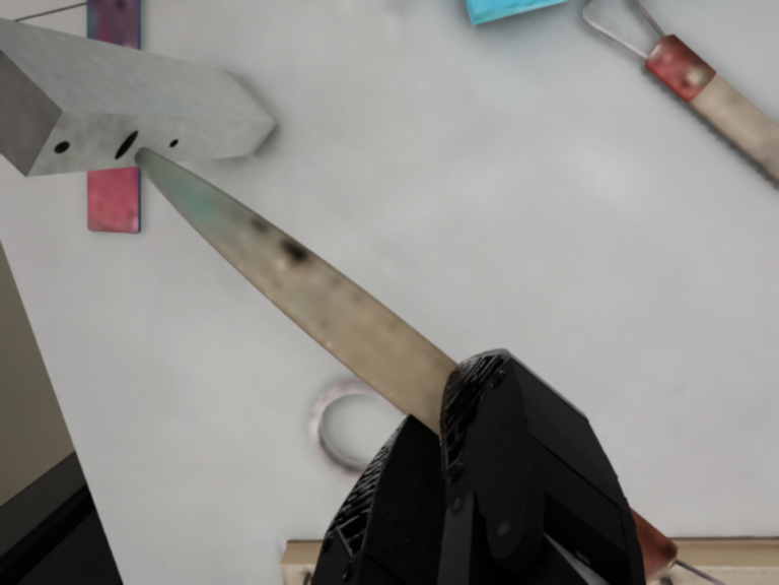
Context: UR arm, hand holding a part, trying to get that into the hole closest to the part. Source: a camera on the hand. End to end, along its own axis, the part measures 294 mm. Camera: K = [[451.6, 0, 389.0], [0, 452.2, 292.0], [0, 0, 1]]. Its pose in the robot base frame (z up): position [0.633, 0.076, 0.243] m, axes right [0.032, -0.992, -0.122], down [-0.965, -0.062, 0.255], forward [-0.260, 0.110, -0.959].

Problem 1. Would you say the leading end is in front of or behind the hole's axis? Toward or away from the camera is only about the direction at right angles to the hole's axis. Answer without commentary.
behind
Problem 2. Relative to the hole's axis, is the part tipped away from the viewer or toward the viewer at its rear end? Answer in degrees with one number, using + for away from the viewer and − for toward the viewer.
-1
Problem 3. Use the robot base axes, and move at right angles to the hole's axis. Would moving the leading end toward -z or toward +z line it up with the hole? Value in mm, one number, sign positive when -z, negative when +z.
-2
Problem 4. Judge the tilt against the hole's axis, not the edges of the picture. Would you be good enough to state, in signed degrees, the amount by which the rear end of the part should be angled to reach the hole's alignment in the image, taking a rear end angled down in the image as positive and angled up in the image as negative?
+6°
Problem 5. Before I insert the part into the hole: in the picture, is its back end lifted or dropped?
Lifted
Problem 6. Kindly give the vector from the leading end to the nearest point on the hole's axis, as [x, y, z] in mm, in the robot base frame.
[0.3, -0.3, 2.3]
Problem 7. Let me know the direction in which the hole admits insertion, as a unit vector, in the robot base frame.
[0.69, 0.72, 0.00]
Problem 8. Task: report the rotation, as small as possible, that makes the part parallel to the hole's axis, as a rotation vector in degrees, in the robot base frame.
[-1, 1, -6]
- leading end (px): (137, 153)
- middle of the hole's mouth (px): (126, 145)
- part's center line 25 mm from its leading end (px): (198, 202)
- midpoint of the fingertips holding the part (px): (443, 397)
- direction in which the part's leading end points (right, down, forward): [-0.77, -0.63, -0.10]
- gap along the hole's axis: 3 mm
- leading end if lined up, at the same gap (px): (133, 152)
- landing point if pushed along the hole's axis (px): (130, 146)
